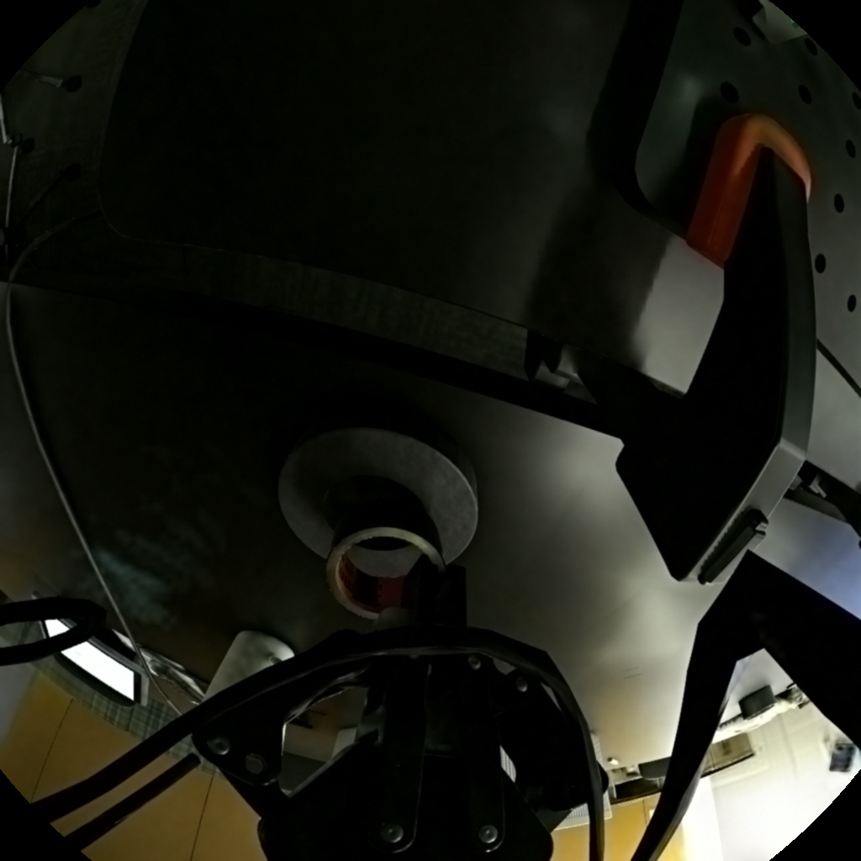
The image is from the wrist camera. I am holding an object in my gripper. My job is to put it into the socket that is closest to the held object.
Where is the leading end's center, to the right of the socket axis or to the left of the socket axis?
Right

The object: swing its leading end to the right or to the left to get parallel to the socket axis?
Right

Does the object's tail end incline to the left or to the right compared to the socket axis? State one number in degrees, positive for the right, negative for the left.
+3.3

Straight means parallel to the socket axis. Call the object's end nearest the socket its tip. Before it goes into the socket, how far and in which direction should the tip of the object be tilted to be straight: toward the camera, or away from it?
18.7° toward the camera

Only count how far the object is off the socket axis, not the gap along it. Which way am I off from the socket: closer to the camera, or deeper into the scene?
Deeper into the scene.

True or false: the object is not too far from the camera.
False

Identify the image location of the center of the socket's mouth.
(373, 516)

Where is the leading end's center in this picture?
(386, 543)

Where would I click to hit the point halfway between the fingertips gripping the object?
(434, 572)

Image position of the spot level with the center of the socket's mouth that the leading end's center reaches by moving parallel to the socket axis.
(389, 529)
